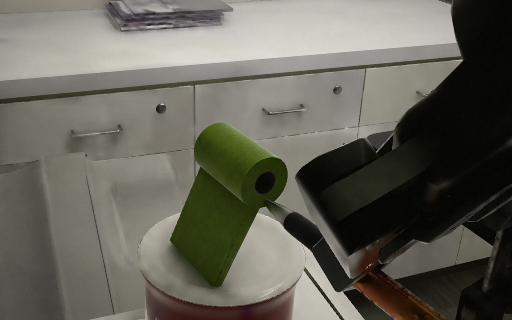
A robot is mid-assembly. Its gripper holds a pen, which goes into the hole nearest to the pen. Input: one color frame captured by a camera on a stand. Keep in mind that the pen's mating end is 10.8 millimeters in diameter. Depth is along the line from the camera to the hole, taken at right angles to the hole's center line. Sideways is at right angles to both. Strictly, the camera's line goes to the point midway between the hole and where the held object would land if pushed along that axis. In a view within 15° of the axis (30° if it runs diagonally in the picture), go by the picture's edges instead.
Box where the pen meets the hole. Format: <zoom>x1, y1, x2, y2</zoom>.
<zoom>210, 160, 310, 260</zoom>
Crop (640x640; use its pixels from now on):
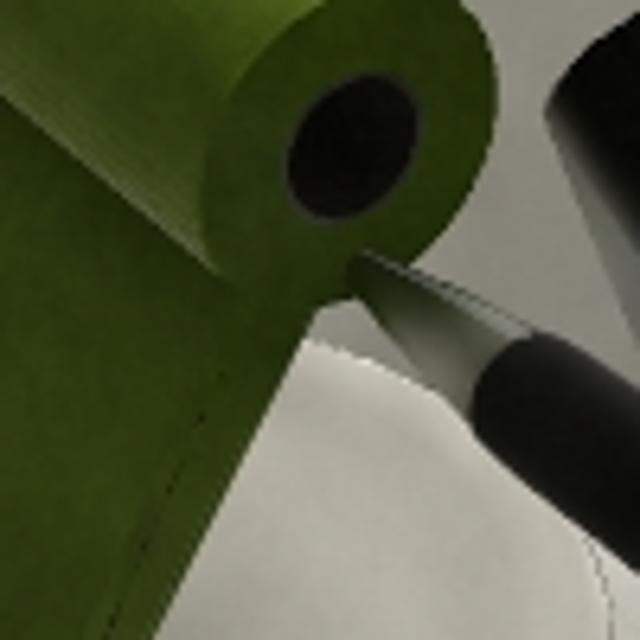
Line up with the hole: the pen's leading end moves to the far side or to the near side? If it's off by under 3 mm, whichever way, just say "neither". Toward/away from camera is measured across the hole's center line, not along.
Near side
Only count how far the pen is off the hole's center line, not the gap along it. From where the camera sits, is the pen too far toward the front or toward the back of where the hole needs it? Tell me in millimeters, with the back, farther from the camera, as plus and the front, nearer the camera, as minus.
+6.8 mm
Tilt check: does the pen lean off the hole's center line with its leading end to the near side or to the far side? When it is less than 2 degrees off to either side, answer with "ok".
Near side
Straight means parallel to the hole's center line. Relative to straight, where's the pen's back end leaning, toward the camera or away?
It's leaning away from the camera.
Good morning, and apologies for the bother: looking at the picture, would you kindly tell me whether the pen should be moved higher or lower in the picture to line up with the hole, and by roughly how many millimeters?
Higher, by 6.9 mm
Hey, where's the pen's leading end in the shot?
(360, 267)
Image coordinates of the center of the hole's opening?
(353, 147)
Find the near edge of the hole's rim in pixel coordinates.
(309, 113)
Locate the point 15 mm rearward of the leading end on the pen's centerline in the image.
(483, 361)
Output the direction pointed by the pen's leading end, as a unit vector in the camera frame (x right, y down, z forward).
[-0.60, -0.42, 0.69]
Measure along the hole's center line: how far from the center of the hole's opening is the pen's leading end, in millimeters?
1.7 mm
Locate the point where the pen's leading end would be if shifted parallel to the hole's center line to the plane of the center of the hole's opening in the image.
(347, 257)
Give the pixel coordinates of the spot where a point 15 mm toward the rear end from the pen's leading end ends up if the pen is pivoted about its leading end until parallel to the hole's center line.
(474, 358)
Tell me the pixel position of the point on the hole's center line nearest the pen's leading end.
(365, 157)
